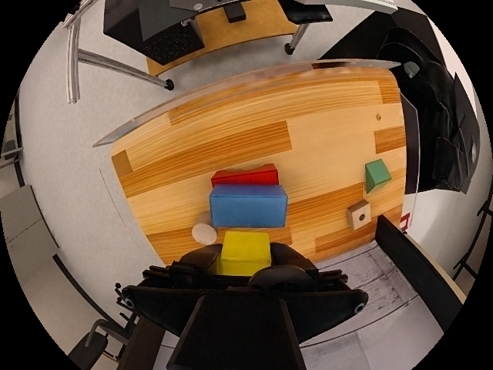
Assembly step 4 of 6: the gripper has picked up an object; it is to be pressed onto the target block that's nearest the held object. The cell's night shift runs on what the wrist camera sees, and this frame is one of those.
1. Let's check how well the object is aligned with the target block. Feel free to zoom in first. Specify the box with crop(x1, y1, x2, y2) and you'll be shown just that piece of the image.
crop(200, 160, 360, 320)
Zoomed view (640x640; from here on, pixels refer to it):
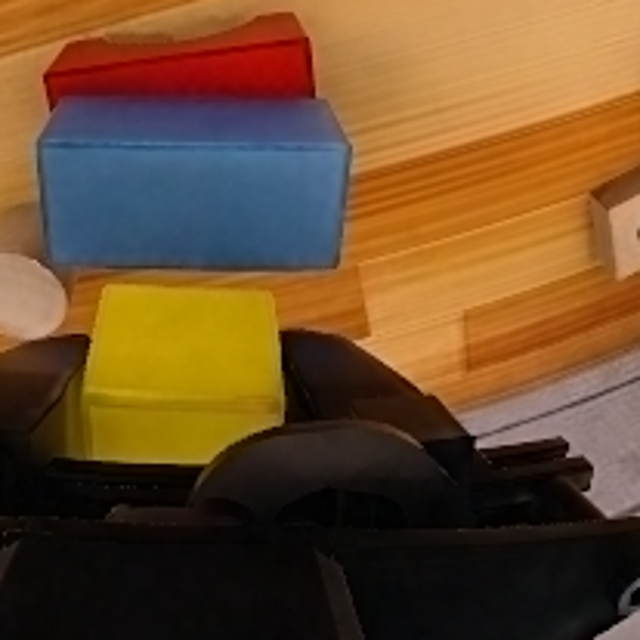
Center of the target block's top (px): (192, 212)
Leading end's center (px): (185, 344)
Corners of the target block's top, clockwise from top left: (32, 141), (354, 144), (340, 273), (45, 269)
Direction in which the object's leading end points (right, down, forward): [0.02, -0.33, 0.94]
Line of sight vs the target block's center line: 29 deg
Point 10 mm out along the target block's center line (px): (191, 238)
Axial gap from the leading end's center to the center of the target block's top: 15 mm
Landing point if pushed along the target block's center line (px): (187, 299)
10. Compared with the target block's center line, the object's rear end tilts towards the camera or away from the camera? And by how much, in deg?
0 deg
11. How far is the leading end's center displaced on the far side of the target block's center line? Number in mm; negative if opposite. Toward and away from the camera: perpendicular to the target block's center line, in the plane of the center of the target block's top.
21
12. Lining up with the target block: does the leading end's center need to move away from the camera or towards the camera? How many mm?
Towards, 21 mm
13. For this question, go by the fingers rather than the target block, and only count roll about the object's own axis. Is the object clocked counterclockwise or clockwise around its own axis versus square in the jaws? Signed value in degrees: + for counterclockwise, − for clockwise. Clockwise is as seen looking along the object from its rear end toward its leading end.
-2
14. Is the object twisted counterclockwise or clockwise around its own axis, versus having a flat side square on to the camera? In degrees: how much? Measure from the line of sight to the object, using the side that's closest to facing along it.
0 deg
